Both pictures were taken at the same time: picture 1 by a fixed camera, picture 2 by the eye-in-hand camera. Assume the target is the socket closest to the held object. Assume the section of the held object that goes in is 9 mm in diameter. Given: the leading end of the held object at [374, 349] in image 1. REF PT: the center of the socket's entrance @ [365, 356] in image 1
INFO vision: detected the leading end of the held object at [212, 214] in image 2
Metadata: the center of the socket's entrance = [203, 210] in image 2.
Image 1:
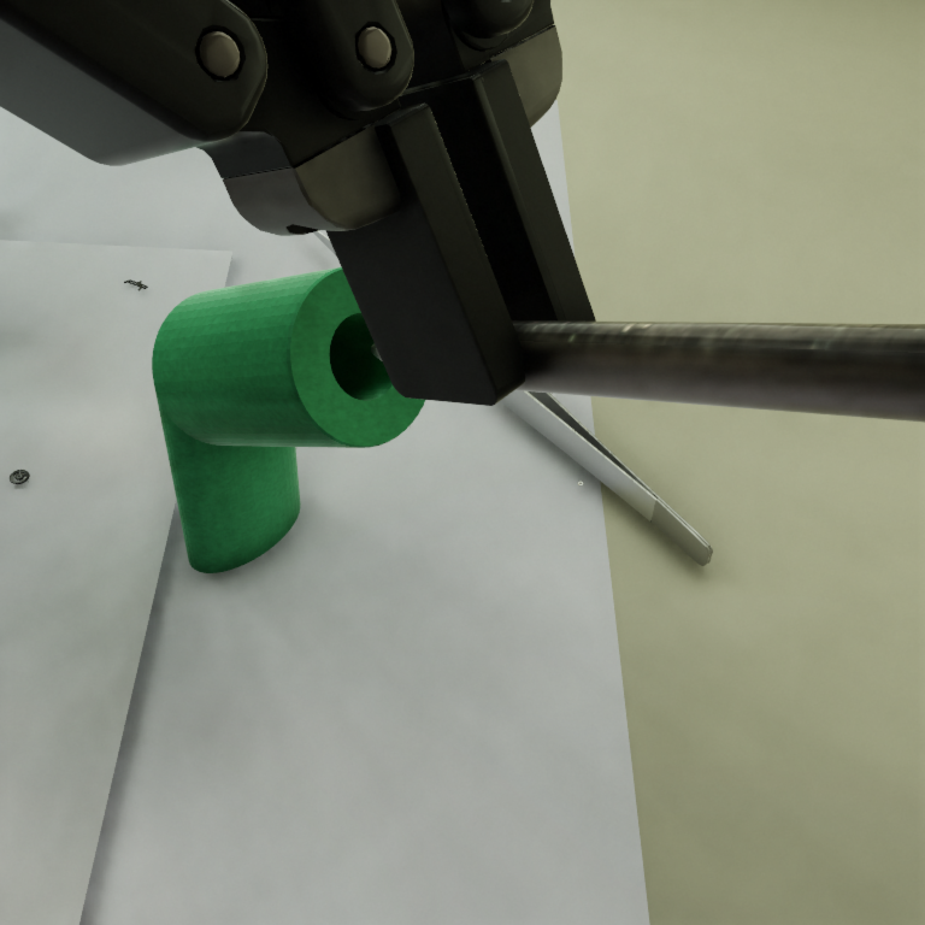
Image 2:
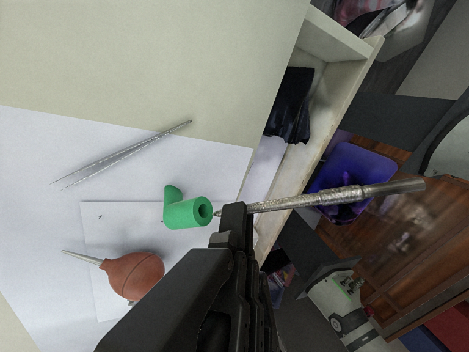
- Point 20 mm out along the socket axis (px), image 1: [445, 350]
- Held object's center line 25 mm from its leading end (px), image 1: [476, 353]
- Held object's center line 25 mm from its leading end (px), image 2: [234, 211]
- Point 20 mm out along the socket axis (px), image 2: [219, 207]
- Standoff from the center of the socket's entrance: 8.9 mm
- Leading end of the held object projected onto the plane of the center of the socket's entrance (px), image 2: [205, 215]
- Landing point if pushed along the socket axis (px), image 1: [340, 352]

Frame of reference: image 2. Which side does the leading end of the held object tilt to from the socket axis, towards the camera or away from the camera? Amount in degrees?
5° towards

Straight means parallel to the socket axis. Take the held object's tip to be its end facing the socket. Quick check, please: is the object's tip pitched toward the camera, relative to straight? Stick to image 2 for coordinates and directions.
Yes

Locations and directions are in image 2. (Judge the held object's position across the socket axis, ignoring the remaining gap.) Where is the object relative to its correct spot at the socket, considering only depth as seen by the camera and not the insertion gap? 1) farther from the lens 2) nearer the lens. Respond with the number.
1

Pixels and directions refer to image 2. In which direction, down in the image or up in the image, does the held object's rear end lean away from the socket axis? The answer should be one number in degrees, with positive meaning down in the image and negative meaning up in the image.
1

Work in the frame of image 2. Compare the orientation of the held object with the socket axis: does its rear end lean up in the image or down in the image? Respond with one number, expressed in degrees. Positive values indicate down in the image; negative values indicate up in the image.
1

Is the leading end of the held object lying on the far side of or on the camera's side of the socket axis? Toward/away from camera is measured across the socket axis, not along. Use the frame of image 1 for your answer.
Camera's side

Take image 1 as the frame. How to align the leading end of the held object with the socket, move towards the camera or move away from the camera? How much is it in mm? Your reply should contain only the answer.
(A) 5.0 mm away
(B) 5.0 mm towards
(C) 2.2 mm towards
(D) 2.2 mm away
A
